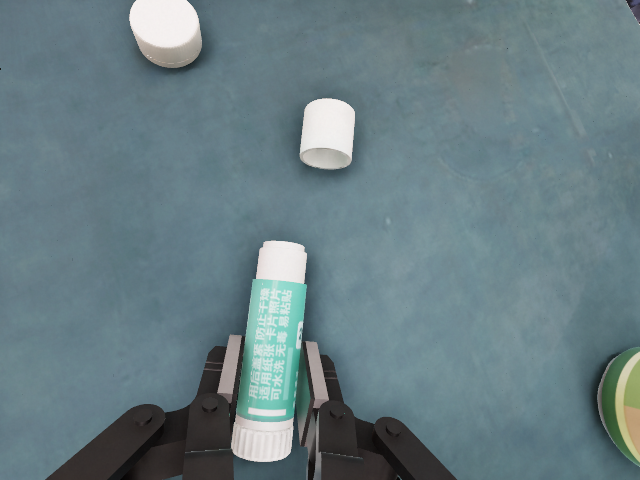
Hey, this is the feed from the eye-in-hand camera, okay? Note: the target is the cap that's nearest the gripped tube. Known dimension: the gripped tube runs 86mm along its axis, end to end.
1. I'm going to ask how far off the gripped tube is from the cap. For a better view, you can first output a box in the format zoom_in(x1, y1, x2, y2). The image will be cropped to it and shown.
zoom_in(130, 130, 460, 460)
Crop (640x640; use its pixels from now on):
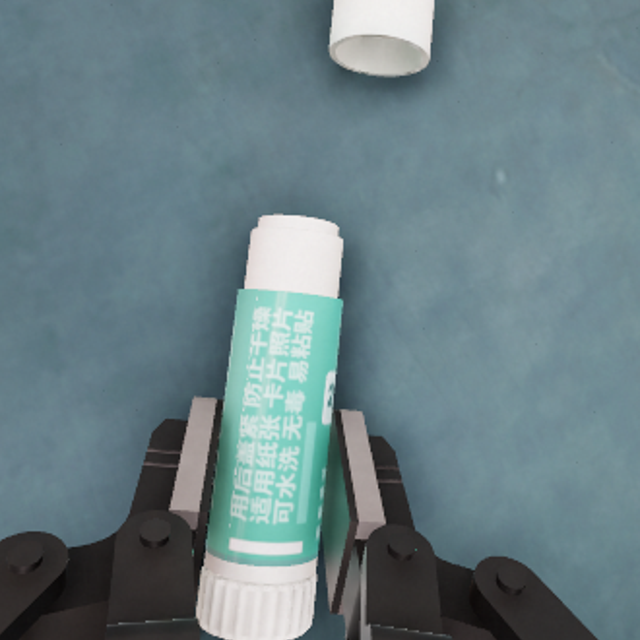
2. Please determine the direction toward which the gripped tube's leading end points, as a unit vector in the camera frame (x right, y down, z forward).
[0.09, -0.98, 0.19]
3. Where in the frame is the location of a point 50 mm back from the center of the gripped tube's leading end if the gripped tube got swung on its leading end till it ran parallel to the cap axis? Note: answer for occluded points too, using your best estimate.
[273, 445]
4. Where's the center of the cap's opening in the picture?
[379, 56]
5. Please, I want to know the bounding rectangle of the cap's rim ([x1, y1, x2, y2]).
[335, 37, 422, 74]
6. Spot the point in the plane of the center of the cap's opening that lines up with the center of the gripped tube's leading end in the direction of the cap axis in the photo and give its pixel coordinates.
[319, 48]
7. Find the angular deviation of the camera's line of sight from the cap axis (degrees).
66.2°
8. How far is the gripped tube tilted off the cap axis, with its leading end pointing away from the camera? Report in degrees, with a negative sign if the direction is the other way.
-0.4
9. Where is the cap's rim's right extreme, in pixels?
[422, 61]
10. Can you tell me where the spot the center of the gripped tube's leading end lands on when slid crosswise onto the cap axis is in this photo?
[362, 230]
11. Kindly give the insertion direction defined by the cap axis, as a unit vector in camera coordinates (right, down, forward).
[0.09, -0.98, 0.20]
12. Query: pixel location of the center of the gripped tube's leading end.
[299, 223]
